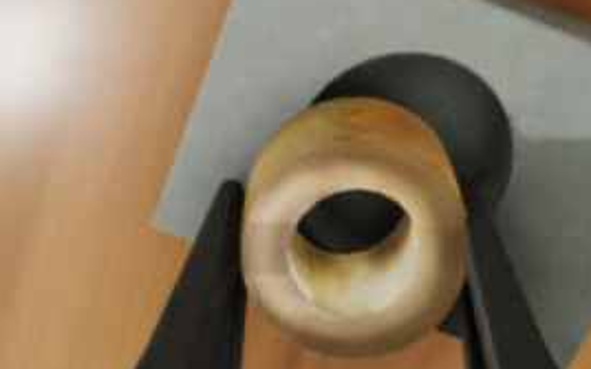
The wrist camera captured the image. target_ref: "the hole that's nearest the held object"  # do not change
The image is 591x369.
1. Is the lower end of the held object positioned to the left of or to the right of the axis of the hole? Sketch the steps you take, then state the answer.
Leading end at (347, 199), hole at (399, 164)
Gap along the axis ≈ 0.9 mm
Pushed straight in, it lands at (347, 196)
Its miss has a component of 51.6 px to the left
Scale that way ≈ 4.82 px/mm
Offset = 51.6 / 4.82 = 10.7 mm
So: left
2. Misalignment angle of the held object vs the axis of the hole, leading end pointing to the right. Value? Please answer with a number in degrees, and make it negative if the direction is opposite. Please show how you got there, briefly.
Leading end at (347, 199)
10 mm back along its center line: (346, 229)
If it were straight, that would be at (345, 228)
The difference has a component of 0.7 px to the right
At about 5.21 px/mm, that's 0.7 / 5.21 = 0.1 mm
Its back end leans asin(0.1 / 10) = 1° that way, so its leading end points to the left
So: -1
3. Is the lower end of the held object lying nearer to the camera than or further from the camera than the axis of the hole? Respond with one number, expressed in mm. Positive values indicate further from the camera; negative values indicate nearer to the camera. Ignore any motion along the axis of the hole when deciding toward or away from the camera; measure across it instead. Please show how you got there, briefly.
Leading end at (347, 199), hole at (399, 164)
Gap along the axis ≈ 0.9 mm
Pushed straight in, it lands at (347, 196)
Its miss has a component of 32.9 px further from the camera
Scale that way ≈ 4.36 px/mm
Offset = 32.9 / 4.36 = 7.5 mm
So: +7.5
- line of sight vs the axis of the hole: 29°
